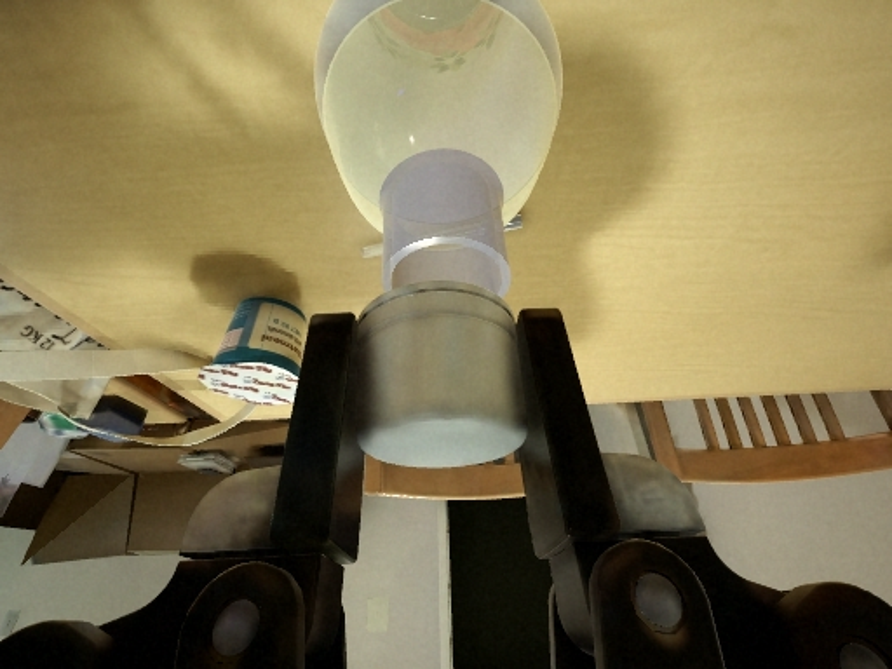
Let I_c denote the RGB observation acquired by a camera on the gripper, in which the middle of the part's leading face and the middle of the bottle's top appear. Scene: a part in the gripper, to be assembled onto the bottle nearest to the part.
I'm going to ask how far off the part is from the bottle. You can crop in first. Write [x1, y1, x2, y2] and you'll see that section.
[250, 180, 620, 550]
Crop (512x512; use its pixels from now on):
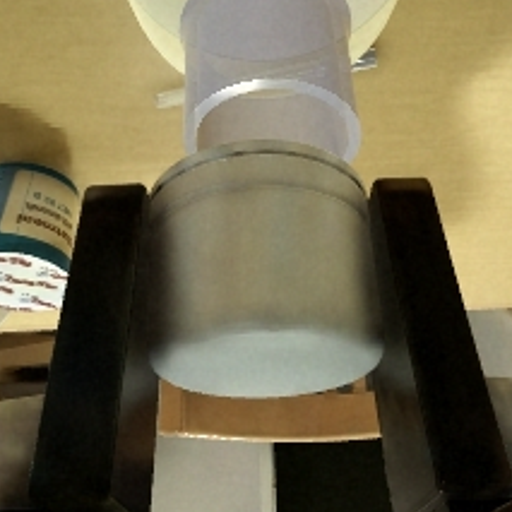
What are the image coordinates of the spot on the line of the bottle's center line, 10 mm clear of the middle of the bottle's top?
(275, 204)
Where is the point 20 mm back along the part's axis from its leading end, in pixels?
(261, 338)
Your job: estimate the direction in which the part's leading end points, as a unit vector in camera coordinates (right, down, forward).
[-0.04, -0.84, 0.53]
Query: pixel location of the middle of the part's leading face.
(257, 206)
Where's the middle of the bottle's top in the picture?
(273, 145)
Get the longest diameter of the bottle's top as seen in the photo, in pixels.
178 px
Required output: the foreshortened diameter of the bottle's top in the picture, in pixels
115 px
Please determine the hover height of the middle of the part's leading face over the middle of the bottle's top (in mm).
5.4 mm
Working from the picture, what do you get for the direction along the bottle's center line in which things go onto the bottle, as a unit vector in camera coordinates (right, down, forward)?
[-0.03, -0.84, 0.54]
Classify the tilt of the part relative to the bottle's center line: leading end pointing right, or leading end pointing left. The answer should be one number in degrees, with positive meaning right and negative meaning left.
-1
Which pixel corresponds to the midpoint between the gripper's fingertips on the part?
(259, 220)
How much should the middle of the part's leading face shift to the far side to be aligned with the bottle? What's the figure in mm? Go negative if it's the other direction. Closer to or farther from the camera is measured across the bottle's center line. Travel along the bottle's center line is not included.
-7.3
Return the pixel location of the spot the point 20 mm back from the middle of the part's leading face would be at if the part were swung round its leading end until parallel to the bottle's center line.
(260, 339)
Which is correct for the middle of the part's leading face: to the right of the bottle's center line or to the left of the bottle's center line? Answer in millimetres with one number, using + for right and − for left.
-2.6
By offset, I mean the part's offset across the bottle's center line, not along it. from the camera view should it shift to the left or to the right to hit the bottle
to the right
